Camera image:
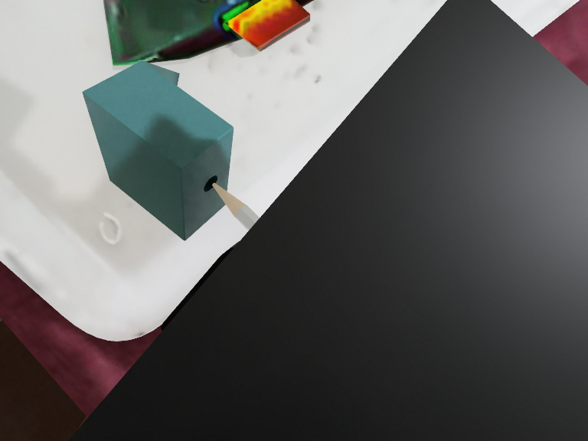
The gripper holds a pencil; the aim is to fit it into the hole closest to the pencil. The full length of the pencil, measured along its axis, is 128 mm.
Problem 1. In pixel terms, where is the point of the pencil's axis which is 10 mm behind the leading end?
(232, 203)

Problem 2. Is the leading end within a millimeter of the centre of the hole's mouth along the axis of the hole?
yes

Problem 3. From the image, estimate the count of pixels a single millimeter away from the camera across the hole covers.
1.1

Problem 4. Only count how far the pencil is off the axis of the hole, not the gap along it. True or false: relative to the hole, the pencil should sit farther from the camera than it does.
False

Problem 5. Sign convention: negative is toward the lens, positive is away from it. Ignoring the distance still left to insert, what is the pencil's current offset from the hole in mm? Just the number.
2

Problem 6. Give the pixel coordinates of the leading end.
(213, 184)

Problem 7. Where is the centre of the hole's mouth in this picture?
(210, 183)

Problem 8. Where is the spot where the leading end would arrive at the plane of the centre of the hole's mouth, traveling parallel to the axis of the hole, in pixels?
(213, 183)

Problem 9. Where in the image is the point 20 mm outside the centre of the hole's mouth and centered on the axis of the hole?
(255, 217)

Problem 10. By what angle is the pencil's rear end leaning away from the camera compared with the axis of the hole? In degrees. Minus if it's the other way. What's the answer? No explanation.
0

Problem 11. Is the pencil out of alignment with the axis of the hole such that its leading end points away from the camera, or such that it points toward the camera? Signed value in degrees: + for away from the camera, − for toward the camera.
0

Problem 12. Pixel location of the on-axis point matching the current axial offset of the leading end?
(211, 183)

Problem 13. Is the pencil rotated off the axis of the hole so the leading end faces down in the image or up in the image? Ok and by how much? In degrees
up, 7°

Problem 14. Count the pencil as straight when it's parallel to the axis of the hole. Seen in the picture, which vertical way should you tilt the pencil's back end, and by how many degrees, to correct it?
Up, 7°

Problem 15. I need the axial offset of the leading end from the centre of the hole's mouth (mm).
0 mm

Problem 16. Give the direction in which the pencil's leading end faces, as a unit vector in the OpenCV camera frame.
[-0.71, -0.68, 0.17]
